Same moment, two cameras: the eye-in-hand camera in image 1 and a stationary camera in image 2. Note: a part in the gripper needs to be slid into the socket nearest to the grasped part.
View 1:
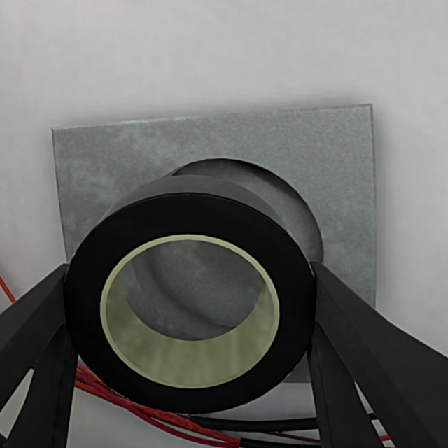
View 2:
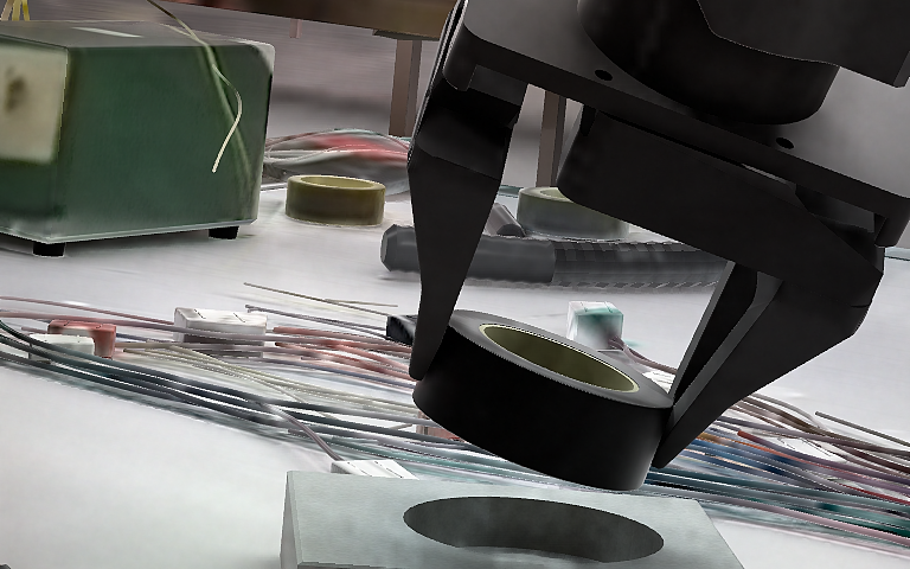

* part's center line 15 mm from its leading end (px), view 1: (190, 306)
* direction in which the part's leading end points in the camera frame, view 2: [-0.35, 0.92, 0.17]
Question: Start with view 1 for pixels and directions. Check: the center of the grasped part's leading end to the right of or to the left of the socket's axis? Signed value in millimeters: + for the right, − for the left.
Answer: -4
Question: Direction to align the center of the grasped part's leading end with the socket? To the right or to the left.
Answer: right
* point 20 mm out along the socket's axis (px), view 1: (205, 282)
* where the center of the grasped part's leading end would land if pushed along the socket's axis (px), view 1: (211, 256)
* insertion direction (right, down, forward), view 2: [-0.09, 0.98, 0.15]
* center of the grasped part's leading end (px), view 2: (526, 440)
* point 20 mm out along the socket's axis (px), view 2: (541, 444)
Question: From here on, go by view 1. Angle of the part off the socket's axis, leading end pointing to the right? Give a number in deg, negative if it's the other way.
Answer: -15.3
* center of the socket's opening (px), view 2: (533, 528)
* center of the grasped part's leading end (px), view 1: (191, 281)
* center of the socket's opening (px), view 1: (222, 257)
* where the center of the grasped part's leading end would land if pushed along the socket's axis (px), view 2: (518, 527)
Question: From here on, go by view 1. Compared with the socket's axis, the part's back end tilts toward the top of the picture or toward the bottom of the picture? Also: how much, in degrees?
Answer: 1.3 deg down
